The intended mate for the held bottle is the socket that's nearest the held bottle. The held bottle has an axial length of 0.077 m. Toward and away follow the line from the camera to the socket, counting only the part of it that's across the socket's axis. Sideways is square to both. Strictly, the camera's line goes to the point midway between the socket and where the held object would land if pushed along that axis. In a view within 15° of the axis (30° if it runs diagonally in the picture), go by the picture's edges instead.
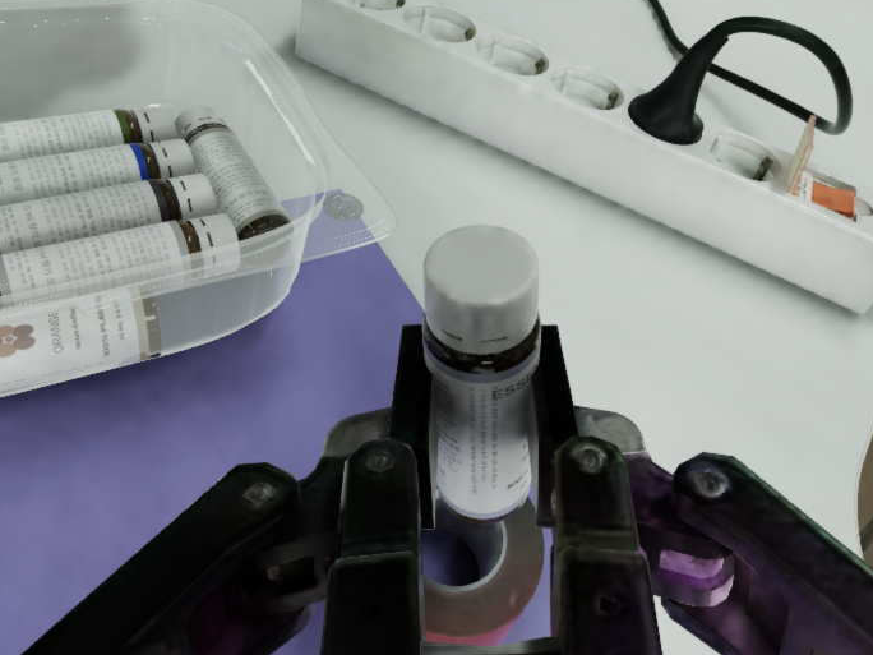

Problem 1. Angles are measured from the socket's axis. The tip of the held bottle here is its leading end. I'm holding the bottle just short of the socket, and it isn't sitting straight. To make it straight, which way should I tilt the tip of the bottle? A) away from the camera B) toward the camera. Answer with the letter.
B
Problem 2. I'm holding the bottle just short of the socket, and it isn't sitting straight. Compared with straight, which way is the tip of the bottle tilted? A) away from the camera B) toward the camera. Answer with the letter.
A
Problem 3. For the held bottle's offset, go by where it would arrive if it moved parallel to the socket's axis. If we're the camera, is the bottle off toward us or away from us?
away from us
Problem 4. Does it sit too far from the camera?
Yes.
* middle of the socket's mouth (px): [455, 534]
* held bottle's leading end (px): [483, 481]
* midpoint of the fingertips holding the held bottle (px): [481, 361]
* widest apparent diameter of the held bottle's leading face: 93 px
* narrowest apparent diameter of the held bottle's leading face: 86 px
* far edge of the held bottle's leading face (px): [501, 442]
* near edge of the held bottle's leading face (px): [464, 523]
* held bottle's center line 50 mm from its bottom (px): [482, 354]
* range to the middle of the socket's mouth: 22.2 cm
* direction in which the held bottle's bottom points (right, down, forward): [0.00, 0.76, 0.65]
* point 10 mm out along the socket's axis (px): [464, 517]
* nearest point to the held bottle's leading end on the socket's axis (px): [480, 482]
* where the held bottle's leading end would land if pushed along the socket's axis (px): [457, 533]
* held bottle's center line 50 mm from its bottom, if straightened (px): [544, 358]
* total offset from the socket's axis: 1 mm
